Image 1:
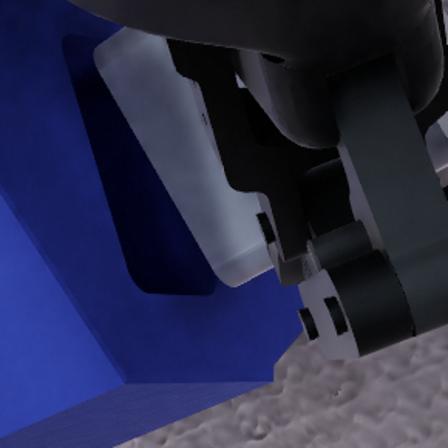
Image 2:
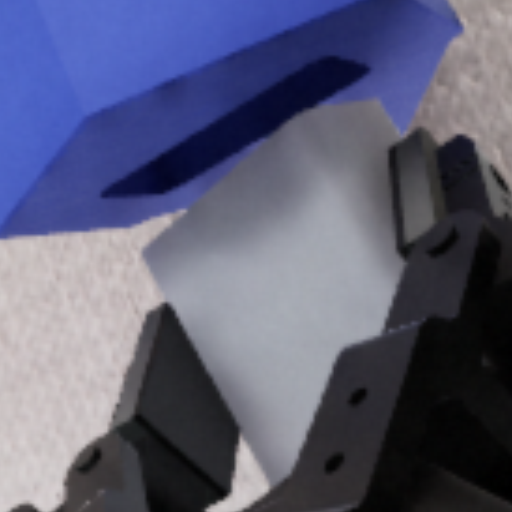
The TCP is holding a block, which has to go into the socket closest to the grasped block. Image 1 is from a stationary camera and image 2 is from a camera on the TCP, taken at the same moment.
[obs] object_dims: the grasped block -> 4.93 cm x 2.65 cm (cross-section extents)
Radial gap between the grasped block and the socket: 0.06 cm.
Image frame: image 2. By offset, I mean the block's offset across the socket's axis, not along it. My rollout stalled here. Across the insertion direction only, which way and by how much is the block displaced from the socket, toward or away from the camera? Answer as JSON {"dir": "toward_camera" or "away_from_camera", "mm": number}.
{"dir": "away_from_camera", "mm": 4}
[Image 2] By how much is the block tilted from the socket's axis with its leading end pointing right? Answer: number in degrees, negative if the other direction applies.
-4.1
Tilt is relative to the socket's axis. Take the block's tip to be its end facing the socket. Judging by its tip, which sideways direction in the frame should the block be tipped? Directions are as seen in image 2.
Right
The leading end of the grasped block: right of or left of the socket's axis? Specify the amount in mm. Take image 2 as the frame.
0 mm
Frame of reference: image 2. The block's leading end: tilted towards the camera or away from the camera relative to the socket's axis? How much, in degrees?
3.3 degrees away
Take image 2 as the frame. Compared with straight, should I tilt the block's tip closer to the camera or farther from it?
Closer to the camera.
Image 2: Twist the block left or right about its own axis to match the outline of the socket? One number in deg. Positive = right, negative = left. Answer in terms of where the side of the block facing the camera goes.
16.0
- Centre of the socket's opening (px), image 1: (139, 165)
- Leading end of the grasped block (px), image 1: (190, 156)
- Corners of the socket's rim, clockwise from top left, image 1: (56, 30), (144, 47), (221, 296), (134, 293)
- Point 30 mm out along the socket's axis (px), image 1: (274, 96)
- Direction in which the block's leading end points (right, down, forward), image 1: [-0.68, 0.42, 0.60]
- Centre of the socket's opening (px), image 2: (236, 132)
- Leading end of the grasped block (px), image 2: (256, 179)
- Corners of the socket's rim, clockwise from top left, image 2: (90, 198), (325, 53), (377, 69), (166, 195)
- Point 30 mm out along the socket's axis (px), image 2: (309, 282)
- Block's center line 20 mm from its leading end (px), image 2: (311, 274)
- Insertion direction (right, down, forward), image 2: [-0.44, -0.87, 0.20]
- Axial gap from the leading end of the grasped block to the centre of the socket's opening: 9 mm
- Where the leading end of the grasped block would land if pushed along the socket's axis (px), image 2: (236, 137)
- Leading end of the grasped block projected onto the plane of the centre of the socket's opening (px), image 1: (152, 175)
